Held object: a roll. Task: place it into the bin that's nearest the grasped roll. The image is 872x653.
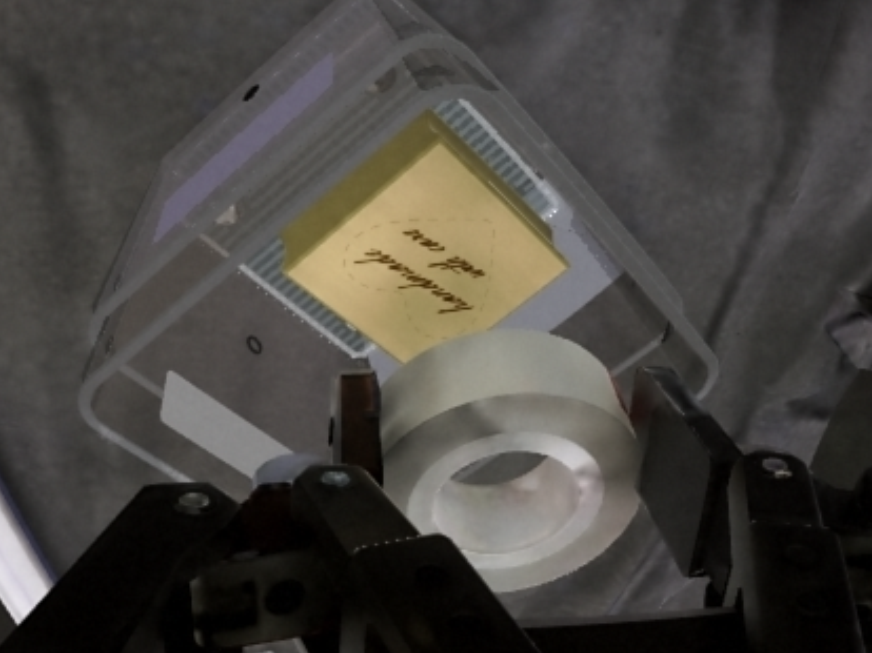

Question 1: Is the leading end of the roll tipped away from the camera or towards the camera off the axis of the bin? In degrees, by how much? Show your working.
Leading end at [492, 435]
10 mm back along its center line: [499, 470]
If it were straight, that would be at [503, 473]
The difference has a component of 2.8 px towards the camera
At about 3.27 px/mm, that's 2.8 / 3.27 = 0.9 mm
Its rear end leans asin(0.9 / 10) = 5° that way, so its leading end points away from the camera
=> 5° away
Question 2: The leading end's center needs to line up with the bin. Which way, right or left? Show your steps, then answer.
Leading end at [492, 435], bin at [418, 397]
Gap along the axis ≈ 5.7 mm
Pushed straight in, it lands at [486, 416]
Its miss has a component of 60.2 px right
Scale that way ≈ 5.01 px/mm
Offset = 60.2 / 5.01 = 12.0 mm
=> Left
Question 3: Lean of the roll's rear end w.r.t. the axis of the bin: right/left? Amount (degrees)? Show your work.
Leading end at [492, 435]
10 mm back along its center line: [499, 470]
If it were straight, that would be at [503, 473]
The difference has a component of 3.3 px left
At about 5.22 px/mm, that's 3.3 / 5.22 = 0.6 mm
Its rear end leans asin(0.6 / 10) = 3° that way, so its leading end points right
=> 3° left
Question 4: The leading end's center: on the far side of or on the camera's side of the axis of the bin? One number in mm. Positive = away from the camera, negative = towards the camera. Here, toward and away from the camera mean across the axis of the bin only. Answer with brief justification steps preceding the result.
Leading end at [492, 435], bin at [418, 397]
Gap along the axis ≈ 5.7 mm
Pushed straight in, it lands at [486, 416]
Its miss has a component of 36.6 px away from the camera
Scale that way ≈ 3.45 px/mm
Offset = 36.6 / 3.45 = 10.6 mm
=> 10.6
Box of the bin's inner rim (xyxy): [73, 80, 720, 592]
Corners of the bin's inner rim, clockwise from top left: [73, 406], [460, 80], [720, 379], [387, 592]
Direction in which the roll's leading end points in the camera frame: [0.02, -0.53, 0.85]
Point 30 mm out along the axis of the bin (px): [446, 515]
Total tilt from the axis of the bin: 6°
